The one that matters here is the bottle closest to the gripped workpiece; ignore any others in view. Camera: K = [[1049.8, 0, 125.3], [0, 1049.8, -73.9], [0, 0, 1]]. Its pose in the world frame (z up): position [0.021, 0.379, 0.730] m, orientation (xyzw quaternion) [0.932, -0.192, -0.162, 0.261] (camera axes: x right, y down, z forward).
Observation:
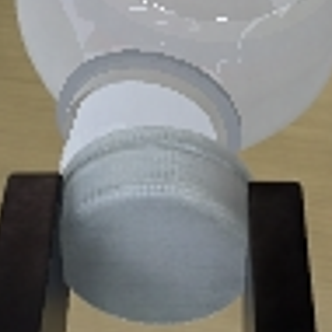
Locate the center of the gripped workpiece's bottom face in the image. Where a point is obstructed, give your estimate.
[158, 198]

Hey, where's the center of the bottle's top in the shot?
[133, 179]

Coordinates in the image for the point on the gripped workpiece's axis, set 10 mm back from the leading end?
[154, 255]

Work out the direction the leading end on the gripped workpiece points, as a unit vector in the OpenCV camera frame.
[0.07, -0.54, 0.84]

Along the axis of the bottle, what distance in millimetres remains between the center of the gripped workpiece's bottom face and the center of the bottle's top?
4.8 mm

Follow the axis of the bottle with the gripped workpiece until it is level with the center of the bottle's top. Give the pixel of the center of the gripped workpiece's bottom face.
[164, 172]

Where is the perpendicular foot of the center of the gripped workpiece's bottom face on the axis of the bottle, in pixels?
[126, 204]

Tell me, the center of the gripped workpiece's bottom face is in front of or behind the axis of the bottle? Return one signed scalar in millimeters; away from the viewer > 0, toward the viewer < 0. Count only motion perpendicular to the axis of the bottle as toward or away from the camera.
-3.1

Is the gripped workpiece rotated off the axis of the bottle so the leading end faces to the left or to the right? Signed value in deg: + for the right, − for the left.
-7

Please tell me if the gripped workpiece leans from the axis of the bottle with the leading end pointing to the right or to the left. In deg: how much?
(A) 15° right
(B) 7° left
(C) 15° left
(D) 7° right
B

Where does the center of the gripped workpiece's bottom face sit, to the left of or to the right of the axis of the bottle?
Right

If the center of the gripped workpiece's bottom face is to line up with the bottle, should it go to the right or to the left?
Left

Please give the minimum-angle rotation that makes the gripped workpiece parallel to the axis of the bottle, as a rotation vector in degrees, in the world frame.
[-2, -7, 0]

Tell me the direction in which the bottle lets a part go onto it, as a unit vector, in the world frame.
[0.00, 0.00, -1.00]

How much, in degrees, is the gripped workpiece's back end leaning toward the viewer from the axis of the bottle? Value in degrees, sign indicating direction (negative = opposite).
+2

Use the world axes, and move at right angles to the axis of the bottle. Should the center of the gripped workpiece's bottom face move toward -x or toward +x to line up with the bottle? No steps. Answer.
-x
